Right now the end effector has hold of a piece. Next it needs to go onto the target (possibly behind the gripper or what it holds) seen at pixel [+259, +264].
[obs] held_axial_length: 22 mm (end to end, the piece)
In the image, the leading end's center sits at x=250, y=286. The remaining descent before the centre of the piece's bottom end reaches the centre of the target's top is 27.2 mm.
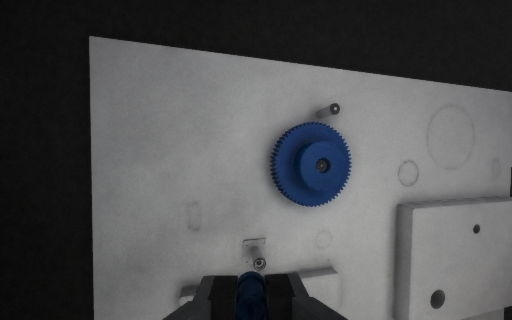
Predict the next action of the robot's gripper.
Tilt the piece's tail end 8 degrees right and 8 degrees farther from the camera, pivoting on its leading end. Move the piece 8.2 mm right and 11.1 mm farther from the camera. Then push it straight on.
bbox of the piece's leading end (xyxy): [235, 270, 265, 301]
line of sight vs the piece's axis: 33 degrees
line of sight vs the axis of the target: 35 degrees
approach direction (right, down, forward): [-0.21, -0.03, 0.98]
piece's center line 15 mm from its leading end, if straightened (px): x=257, y=314
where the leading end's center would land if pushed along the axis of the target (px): x=242, y=254
